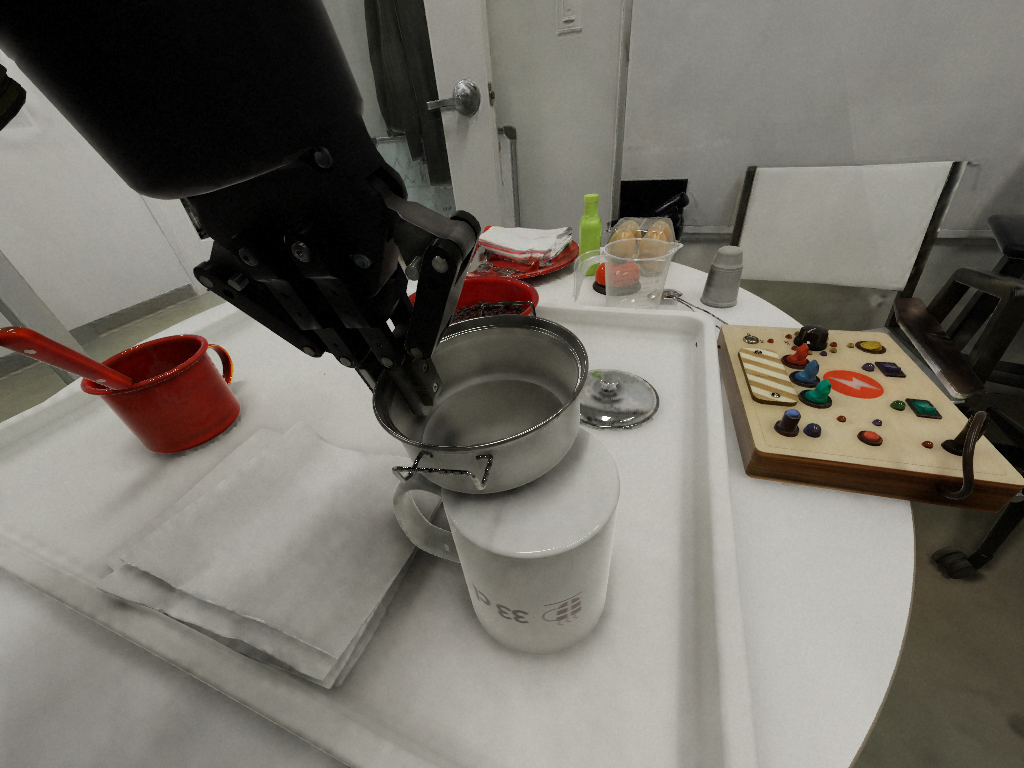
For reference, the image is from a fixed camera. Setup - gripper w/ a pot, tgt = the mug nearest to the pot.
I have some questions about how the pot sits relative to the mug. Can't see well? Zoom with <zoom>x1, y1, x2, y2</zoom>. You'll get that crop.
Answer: <zoom>360, 280, 710, 630</zoom>
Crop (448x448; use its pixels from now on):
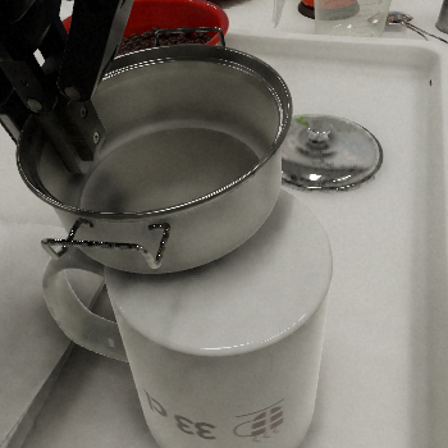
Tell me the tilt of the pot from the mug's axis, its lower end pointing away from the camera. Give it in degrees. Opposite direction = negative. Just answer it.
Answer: +2
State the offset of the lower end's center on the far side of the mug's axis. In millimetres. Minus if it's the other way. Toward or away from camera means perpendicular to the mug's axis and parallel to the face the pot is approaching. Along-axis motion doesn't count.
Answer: +30.8
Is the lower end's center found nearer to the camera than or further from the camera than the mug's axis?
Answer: further
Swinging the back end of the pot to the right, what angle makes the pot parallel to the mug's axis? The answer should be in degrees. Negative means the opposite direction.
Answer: +5
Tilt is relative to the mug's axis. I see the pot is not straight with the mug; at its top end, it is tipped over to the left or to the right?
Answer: It is tipped to the left.
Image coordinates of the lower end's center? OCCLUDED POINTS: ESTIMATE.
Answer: [171, 187]
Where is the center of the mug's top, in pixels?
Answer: [216, 246]
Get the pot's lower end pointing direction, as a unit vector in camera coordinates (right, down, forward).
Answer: [0.16, 0.77, 0.61]
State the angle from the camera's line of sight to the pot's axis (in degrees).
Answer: 47°
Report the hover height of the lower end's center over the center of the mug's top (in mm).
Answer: 3.6 mm
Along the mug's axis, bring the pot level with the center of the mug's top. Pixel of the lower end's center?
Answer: [172, 194]
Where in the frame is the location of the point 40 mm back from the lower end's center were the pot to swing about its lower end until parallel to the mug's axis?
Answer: [160, 105]
